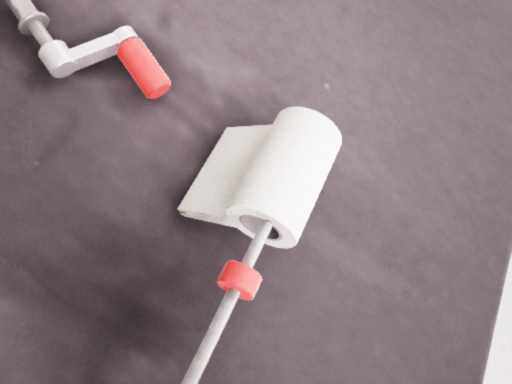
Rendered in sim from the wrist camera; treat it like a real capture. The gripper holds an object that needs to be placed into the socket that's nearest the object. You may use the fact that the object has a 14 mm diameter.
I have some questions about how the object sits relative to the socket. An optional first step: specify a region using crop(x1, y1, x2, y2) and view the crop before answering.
crop(140, 140, 350, 350)
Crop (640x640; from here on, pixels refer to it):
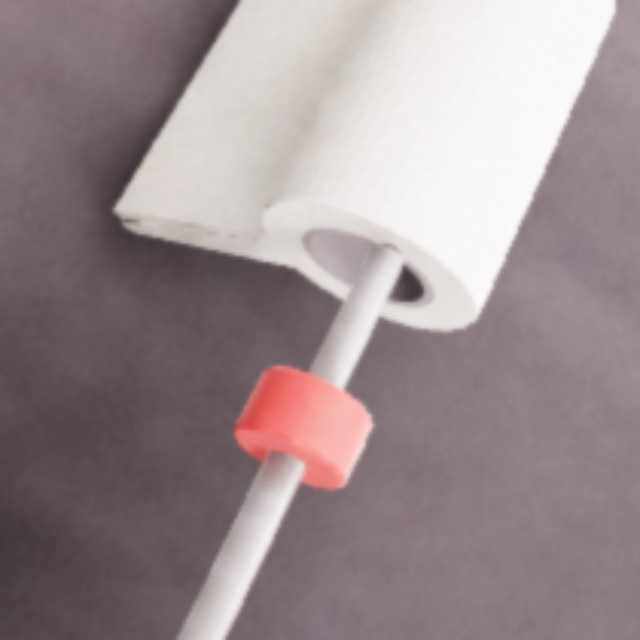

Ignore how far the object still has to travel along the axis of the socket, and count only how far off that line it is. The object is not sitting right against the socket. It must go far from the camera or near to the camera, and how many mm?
Far from the camera, by 10 mm.

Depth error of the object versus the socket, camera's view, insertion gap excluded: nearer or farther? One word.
nearer

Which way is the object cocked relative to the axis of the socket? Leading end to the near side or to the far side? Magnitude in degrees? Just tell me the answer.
3° to the far side

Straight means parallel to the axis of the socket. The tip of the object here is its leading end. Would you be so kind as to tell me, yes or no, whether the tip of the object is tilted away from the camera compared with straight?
Yes

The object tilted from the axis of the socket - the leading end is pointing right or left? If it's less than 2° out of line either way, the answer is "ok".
ok
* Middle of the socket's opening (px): (367, 268)
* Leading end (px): (390, 248)
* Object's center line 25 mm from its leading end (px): (303, 428)
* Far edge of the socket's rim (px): (358, 287)
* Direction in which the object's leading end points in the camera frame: [0.41, -0.79, 0.46]
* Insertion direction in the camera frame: [0.42, -0.80, 0.42]
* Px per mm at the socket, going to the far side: 2.7
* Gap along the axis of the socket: 0 mm
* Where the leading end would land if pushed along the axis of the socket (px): (391, 246)
